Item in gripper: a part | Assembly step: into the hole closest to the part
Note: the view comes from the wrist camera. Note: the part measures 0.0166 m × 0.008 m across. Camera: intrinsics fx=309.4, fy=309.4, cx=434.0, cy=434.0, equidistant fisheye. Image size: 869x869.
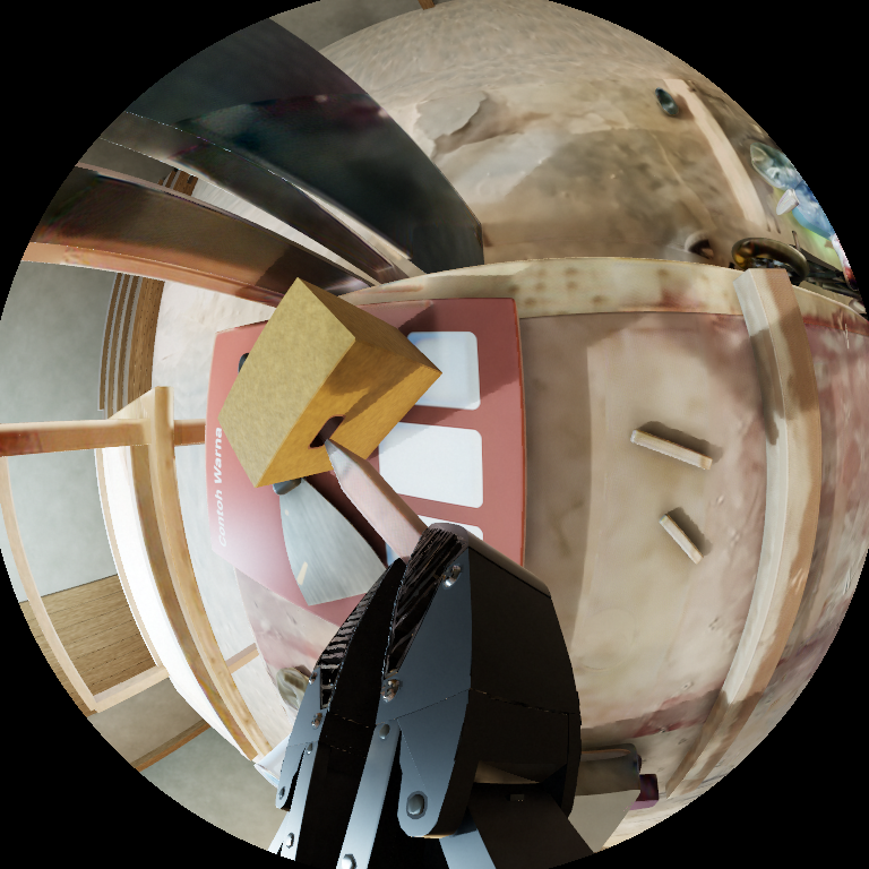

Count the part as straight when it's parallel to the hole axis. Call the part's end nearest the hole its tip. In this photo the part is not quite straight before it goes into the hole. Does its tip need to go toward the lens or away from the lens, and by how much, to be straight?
Toward the lens, 6°

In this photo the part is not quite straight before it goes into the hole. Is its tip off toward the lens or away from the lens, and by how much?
Away from the lens, 6°

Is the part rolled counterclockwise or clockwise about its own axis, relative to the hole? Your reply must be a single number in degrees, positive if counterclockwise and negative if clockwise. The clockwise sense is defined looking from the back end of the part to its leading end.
2

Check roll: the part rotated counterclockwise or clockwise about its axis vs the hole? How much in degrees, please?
counterclockwise, 2°

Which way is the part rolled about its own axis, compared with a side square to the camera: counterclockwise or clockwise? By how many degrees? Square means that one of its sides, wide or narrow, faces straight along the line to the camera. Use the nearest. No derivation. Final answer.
counterclockwise, 35°
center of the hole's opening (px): (326, 432)
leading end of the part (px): (326, 440)
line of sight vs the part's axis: 61°
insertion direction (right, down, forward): [-0.66, -0.72, 0.20]
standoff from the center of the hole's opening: 2.7 mm
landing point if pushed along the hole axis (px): (323, 435)
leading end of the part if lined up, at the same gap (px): (329, 436)
